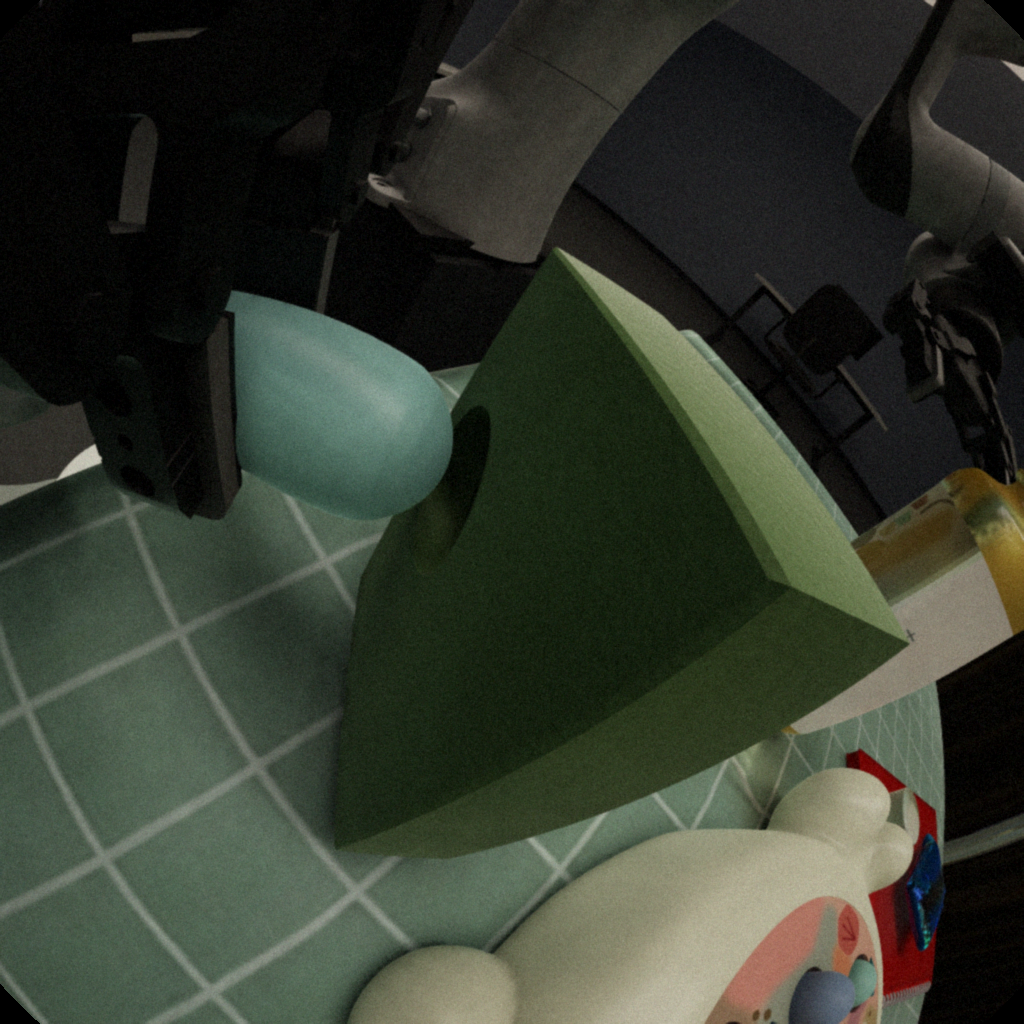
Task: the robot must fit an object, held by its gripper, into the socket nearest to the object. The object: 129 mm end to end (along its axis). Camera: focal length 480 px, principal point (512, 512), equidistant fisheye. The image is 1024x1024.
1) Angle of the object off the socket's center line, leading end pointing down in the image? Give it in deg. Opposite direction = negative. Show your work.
Leading end at (443, 472)
30 mm back along its center line: (297, 398)
If it were straight, that would be at (289, 413)
The difference has a component of 17.1 px up in the image
At about 5.75 px/mm, that's 17.1 / 5.75 = 3.0 mm
Its tail end leans asin(3.0 / 30) = 6° that way, so its leading end points down in the image
Answer: +6
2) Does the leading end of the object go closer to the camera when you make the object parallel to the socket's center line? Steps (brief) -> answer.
If it were straight, the object would be seen about 75° from end-on
It's seen about 80° from end-on
Its tail end leans 80 - 75 = 5° farther from the camera, so its leading end points closer to the camera
Answer: no
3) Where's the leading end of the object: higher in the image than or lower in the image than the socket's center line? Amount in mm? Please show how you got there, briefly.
Leading end at (443, 472), socket at (447, 488)
Gap along the axis ≈ 0.9 mm
Pushed straight in, it lands at (448, 473)
Its miss has a component of 13.7 px up in the image
Scale that way ≈ 5.53 px/mm
Offset = 13.7 / 5.53 = 2.5 mm
Answer: 2.5 mm higher
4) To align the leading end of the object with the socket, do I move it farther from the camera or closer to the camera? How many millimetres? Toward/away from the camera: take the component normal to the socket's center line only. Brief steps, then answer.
Leading end at (443, 472), socket at (447, 488)
Gap along the axis ≈ 0.9 mm
Pushed straight in, it lands at (448, 473)
Its miss has a component of 4.7 px farther from the camera
Scale that way ≈ 1.46 px/mm
Offset = 4.7 / 1.46 = 3.2 mm
Answer: 3.2 mm closer
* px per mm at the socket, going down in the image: 5.6
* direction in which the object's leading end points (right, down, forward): [0.84, 0.42, 0.33]
